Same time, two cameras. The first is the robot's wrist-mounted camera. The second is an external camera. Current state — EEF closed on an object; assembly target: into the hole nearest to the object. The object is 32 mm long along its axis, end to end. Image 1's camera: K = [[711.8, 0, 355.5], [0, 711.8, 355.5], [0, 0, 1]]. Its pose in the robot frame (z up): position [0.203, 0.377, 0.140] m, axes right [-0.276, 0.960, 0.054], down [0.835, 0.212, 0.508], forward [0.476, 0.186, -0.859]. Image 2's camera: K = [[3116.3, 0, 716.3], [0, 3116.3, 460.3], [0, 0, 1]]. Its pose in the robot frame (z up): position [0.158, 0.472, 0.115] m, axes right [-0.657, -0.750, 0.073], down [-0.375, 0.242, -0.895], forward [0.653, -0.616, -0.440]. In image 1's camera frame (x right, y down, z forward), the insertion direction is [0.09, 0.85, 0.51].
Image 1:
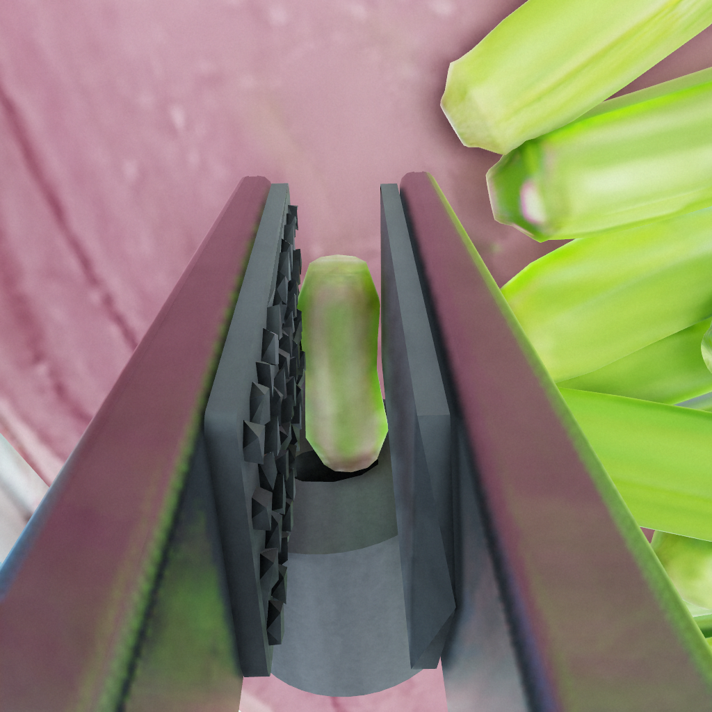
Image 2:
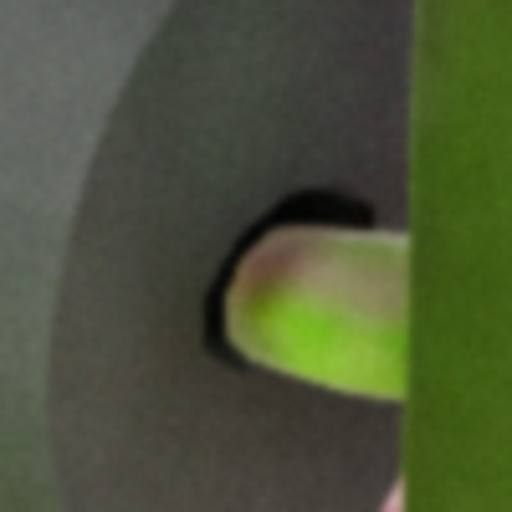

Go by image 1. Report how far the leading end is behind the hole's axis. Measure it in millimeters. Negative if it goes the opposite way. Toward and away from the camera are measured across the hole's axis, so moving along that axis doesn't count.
-0.6
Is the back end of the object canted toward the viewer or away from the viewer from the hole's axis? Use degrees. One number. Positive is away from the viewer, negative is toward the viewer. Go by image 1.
-5.2
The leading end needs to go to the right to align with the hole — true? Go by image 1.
No
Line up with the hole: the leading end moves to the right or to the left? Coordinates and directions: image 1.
Left
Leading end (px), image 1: x=350, y=457
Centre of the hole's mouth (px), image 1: x=331, y=463
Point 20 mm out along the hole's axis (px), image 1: x=314, y=346
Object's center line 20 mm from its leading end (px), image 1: x=336, y=345
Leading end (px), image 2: x=276, y=292
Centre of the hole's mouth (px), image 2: x=292, y=275
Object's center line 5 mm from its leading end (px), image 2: x=370, y=309
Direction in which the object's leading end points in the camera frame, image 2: [-0.89, -0.18, 0.42]
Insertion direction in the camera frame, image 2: [-0.89, -0.26, 0.38]
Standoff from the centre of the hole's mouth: 1.1 mm
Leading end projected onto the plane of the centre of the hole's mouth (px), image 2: x=256, y=286
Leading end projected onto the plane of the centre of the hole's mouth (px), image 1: x=351, y=463
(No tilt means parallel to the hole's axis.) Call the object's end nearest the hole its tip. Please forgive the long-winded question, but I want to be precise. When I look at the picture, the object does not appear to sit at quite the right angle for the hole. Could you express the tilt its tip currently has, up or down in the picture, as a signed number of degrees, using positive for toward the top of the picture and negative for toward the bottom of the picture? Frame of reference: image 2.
-4.6°
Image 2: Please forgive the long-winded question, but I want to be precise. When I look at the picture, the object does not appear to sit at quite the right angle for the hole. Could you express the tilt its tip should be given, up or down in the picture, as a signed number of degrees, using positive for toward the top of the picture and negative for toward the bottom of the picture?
+4.6°
